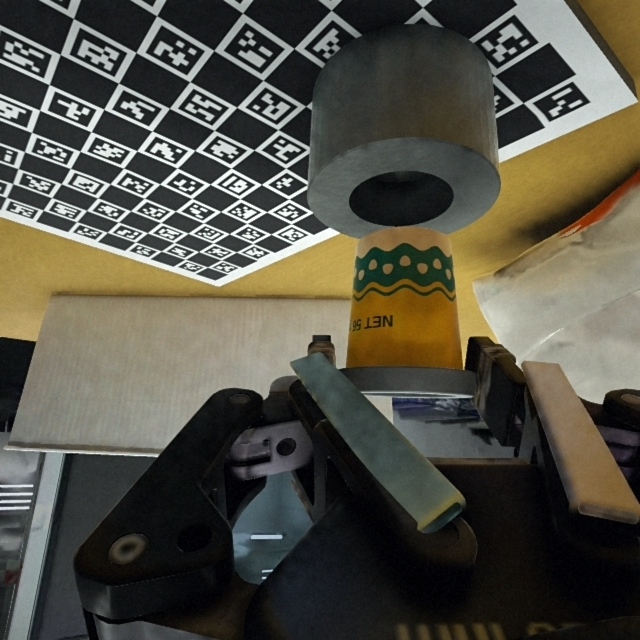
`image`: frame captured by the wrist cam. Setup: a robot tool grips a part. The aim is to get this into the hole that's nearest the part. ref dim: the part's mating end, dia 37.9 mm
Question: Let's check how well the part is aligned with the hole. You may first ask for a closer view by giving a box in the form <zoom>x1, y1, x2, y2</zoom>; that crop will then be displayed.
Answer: <zoom>210, 90, 550, 430</zoom>
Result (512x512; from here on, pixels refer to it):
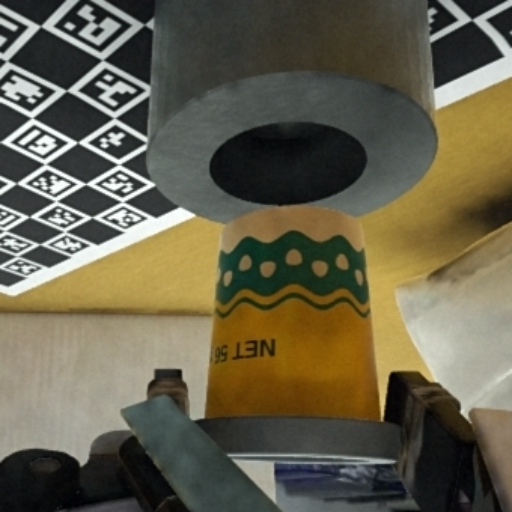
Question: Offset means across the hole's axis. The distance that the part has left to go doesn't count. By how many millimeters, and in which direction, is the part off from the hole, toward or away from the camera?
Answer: 6.0 mm away from the camera
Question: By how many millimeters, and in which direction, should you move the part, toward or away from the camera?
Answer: 6.0 mm toward the camera
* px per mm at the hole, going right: 4.1
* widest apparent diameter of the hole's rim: 158 px
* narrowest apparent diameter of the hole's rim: 83 px
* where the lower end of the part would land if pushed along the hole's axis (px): (289, 180)
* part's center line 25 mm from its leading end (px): (290, 329)
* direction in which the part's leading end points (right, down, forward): [0.03, -0.98, 0.20]
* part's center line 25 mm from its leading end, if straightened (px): (291, 327)
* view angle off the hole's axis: 59°
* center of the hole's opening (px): (286, 168)
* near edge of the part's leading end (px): (290, 204)
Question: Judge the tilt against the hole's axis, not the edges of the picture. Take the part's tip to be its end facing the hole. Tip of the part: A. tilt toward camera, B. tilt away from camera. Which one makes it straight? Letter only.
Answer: B
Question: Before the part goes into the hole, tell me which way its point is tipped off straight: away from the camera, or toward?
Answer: Toward
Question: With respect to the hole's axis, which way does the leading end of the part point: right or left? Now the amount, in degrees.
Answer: 0°
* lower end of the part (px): (290, 233)
